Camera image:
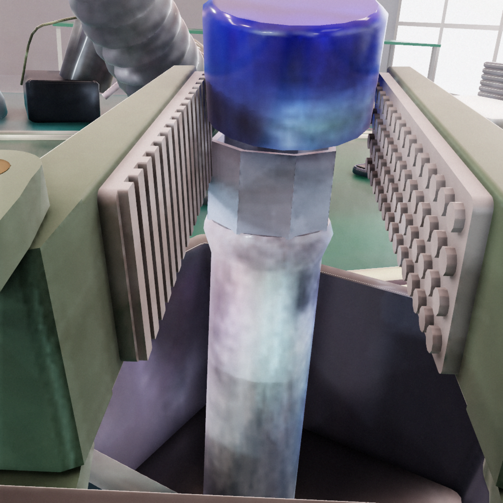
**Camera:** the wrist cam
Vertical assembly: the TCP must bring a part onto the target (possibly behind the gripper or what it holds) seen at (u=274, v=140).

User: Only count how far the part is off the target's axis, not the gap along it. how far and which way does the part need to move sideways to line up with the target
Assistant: 2.5 mm left

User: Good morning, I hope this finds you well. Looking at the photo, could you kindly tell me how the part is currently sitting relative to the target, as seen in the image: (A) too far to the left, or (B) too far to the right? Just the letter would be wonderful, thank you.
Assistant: B

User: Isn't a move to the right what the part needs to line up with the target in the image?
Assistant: No

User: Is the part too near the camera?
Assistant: Yes

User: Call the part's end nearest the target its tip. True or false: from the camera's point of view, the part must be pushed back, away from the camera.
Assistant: True

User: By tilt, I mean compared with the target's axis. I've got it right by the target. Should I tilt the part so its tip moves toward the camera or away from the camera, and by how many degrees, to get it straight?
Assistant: Tip toward the camera, 16°

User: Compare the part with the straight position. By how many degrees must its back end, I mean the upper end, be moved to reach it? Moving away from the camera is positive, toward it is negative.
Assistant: +16°
